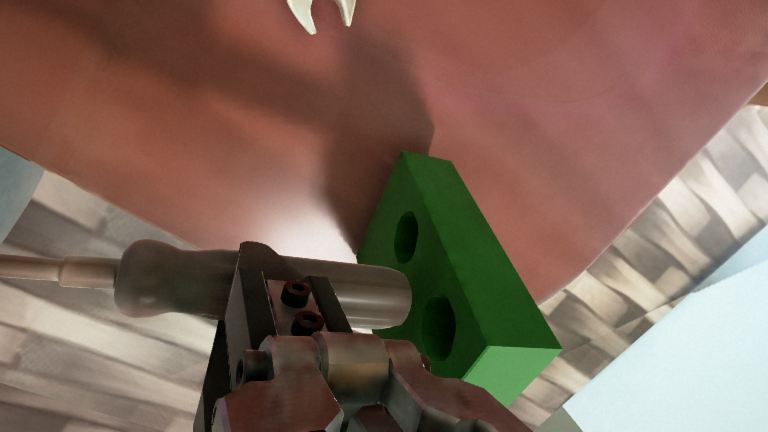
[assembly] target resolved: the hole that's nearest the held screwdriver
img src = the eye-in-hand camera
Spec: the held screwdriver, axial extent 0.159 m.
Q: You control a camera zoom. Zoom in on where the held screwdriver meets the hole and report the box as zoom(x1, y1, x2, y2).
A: zoom(220, 22, 630, 432)
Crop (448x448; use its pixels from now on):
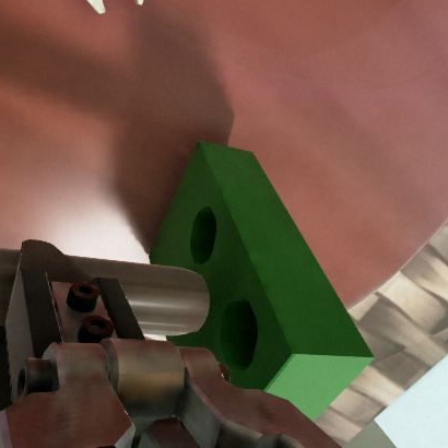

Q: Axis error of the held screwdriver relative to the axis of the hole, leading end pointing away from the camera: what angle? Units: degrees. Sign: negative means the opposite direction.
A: 6

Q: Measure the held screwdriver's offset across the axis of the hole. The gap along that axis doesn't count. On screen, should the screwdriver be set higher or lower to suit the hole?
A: lower

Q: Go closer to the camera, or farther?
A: Closer.

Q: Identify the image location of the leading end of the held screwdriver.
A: [200, 303]

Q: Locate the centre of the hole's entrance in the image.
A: [237, 333]

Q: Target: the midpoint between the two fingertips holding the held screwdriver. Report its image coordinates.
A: [23, 275]

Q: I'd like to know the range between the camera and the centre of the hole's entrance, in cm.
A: 14.6 cm

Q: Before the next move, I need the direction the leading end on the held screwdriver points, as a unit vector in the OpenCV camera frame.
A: [0.87, 0.16, 0.46]

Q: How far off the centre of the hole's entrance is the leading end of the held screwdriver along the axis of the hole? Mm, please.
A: 7.9 mm

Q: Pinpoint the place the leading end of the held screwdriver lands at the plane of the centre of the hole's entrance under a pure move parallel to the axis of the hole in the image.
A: [222, 305]

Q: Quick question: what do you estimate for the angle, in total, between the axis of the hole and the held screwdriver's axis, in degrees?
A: 6
